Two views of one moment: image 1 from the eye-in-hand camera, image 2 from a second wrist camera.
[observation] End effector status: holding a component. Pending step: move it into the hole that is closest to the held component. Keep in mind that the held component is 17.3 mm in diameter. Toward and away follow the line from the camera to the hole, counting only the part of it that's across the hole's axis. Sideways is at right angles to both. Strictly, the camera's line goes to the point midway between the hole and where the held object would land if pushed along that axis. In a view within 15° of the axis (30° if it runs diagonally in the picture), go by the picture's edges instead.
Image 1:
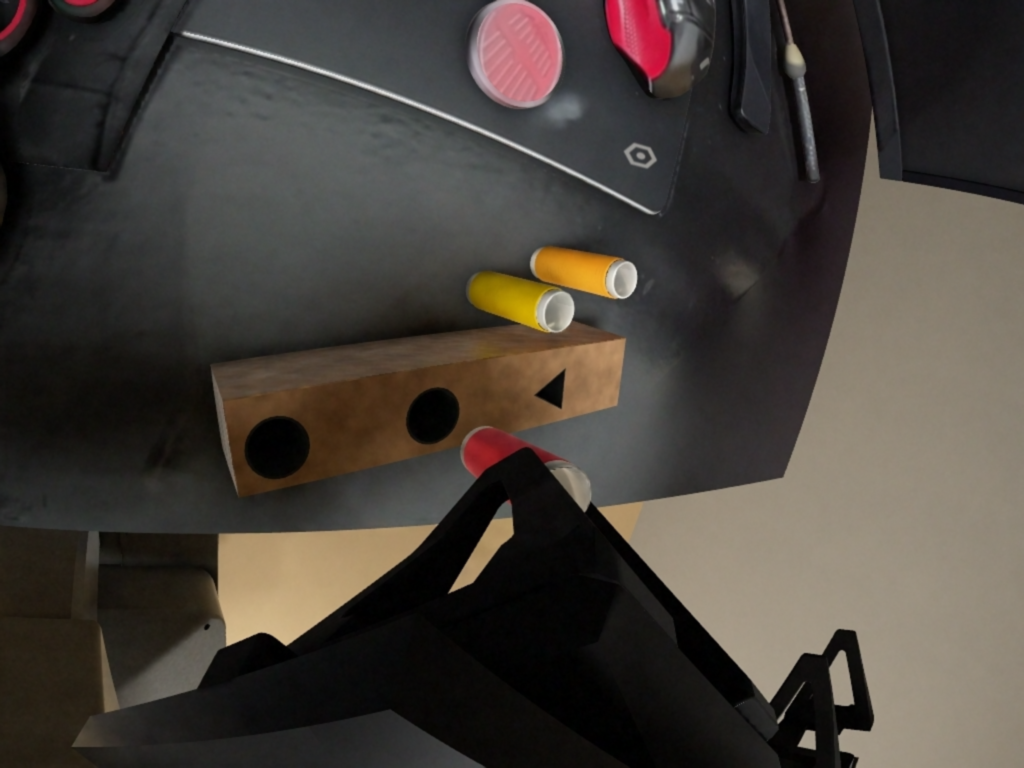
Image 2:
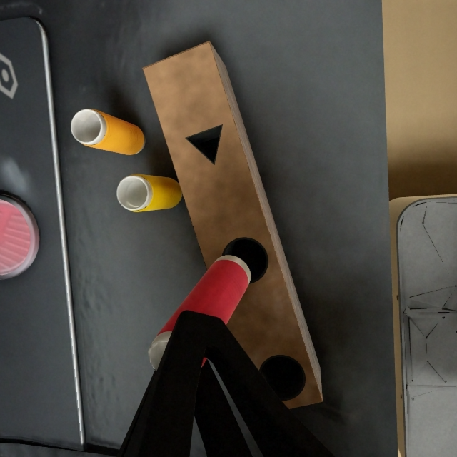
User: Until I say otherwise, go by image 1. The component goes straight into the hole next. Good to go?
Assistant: Not yet. Swing the component's tail end 21 deg away from the viewer, pivoting on its leading end. Then guide it straight in.
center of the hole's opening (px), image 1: x=433, y=416
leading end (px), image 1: x=484, y=450
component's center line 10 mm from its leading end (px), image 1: x=494, y=456
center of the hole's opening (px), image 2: x=244, y=260
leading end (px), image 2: x=231, y=272
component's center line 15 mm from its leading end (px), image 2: x=219, y=291
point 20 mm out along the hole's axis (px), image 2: x=238, y=267
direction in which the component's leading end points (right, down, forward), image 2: [0.32, -0.39, 0.86]
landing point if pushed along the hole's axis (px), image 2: x=243, y=260
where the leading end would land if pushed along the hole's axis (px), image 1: x=434, y=415
